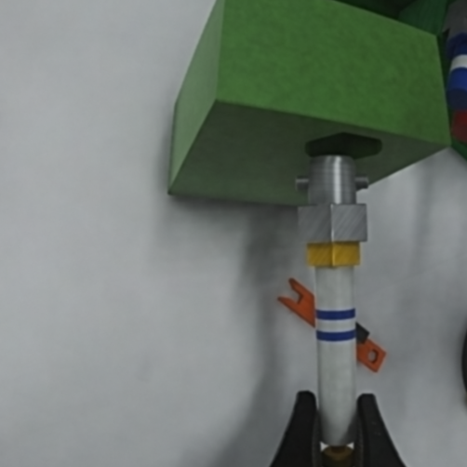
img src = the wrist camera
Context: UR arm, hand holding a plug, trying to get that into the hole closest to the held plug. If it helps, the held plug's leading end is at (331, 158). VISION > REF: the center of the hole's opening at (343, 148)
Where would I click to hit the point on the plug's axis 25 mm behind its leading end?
(333, 233)
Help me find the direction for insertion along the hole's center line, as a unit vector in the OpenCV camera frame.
[-0.02, -0.99, 0.15]
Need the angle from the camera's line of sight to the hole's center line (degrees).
69°
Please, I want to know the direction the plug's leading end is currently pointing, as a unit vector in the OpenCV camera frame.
[-0.03, -1.00, -0.02]
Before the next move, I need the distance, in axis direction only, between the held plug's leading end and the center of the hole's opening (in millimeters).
3 mm
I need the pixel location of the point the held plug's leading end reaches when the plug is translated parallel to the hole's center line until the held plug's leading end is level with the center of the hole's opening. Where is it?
(331, 150)
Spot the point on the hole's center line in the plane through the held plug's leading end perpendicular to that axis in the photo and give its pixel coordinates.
(343, 156)
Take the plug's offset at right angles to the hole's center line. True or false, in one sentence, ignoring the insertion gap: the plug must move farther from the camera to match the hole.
False, it must not move farther from the camera.
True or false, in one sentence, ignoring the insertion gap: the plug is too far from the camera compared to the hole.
True, it is too far from the camera.
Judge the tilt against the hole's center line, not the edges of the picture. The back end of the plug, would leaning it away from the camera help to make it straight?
No
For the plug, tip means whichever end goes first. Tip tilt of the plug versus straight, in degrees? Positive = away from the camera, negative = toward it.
-10°
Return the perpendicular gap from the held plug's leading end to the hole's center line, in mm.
5 mm
